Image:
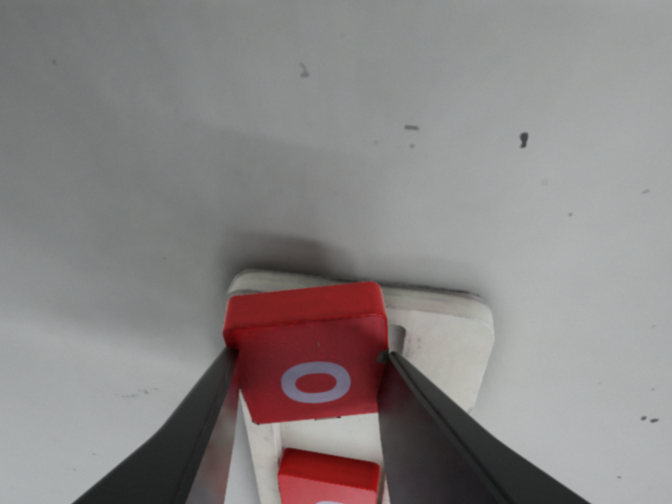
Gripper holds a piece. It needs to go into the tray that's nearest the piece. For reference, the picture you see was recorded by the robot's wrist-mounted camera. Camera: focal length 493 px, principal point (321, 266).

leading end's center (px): (312, 341)
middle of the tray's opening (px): (330, 407)
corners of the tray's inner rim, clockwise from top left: (257, 306), (408, 326), (385, 482), (277, 463)
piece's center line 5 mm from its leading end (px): (312, 358)
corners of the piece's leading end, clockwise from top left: (225, 295), (381, 278), (385, 379), (255, 392)
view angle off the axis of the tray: 56°
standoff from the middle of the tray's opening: 5.5 mm
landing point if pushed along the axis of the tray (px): (317, 323)
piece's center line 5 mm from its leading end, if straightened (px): (307, 358)
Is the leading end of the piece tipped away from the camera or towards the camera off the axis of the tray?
away
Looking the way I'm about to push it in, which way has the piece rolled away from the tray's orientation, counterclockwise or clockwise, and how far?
Counterclockwise, 6°.
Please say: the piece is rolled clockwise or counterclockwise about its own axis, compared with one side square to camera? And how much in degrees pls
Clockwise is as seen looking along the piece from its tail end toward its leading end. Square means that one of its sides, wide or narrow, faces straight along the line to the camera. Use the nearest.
counterclockwise, 6°
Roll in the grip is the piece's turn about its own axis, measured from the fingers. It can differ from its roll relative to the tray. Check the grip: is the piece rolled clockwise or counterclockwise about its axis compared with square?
counterclockwise
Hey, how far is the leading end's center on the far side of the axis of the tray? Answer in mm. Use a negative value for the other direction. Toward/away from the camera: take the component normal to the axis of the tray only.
-30.9
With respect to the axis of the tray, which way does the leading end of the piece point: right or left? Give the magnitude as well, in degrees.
left, 13°
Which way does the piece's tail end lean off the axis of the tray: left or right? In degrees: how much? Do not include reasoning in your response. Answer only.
right, 13°
